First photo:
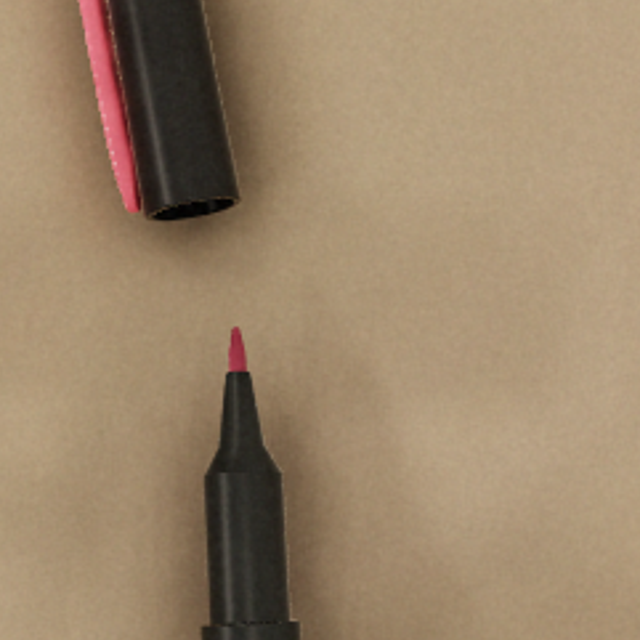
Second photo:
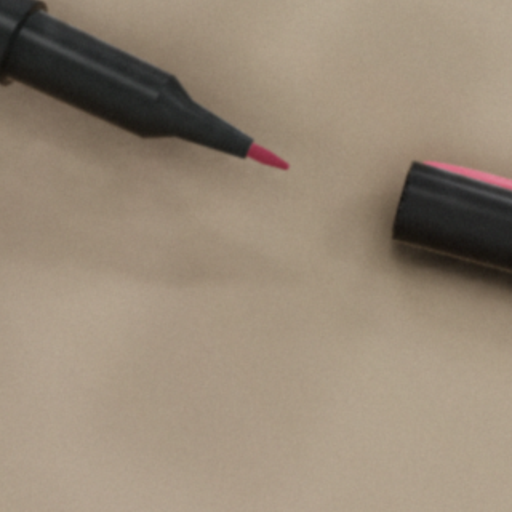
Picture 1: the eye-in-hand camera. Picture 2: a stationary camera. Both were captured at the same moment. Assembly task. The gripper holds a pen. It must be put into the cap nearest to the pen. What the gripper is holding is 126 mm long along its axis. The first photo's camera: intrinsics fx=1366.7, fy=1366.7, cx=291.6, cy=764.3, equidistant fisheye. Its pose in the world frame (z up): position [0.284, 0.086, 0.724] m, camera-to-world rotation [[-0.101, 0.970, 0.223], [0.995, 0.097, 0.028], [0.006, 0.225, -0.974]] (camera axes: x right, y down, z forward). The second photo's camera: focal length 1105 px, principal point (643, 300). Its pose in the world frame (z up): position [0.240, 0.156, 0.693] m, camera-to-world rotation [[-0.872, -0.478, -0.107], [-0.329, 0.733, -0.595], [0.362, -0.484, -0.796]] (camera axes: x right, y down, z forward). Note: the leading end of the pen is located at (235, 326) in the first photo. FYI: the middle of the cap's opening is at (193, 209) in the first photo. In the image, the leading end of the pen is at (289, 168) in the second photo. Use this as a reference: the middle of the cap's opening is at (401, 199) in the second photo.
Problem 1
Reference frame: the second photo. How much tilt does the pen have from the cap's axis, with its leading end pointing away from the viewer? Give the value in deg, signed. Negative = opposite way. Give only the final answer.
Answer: +1
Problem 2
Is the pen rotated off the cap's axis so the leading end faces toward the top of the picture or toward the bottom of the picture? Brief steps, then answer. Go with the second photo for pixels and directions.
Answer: Leading end at (289, 168)
30 mm back along its center line: (34, 49)
If it were straight, that would be at (20, 91)
The difference has a component of 44.6 px toward the top of the picture
At about 8.87 px/mm, that's 44.6 / 8.87 = 5.0 mm
Its rear end leans asin(5.0 / 30) = 10° that way, so its leading end points toward the bottom of the picture
Answer: Down
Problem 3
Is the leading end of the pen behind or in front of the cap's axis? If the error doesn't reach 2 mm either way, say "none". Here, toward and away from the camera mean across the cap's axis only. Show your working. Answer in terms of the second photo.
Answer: The second photo: leading end at (289, 168), cap at (401, 199)
The first photo: leading end at (235, 326), cap at (193, 209)
Let g be the gap along the axis, d the offset away from the second photo's camera, and s the offset downward in the second photo
s ≈ 0.0 mm
In the second photo it looks 13.6 mm out along the axis: 1.0 g + 0.04 d = 13.6
In the first photo it looks 2.2 mm across the axis (right is positive): -0.56 d + 0.83 s = 2.2
Solving: g = 13.8 mm, d = -3.9 mm
Answer: In front
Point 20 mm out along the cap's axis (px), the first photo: (226, 389)
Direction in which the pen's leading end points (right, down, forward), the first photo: [-0.05, -0.99, -0.12]
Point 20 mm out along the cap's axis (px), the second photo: (239, 153)
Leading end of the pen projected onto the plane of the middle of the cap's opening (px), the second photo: (402, 200)
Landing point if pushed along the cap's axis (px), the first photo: (212, 200)
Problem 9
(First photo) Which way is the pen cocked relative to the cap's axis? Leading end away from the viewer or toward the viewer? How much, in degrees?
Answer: Away, 6 degrees
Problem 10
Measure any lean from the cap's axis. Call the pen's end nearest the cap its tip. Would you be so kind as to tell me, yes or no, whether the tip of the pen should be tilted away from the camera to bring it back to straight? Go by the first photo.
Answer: No
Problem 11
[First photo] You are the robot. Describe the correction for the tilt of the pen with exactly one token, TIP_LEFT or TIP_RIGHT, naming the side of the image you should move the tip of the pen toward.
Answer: TIP_LEFT
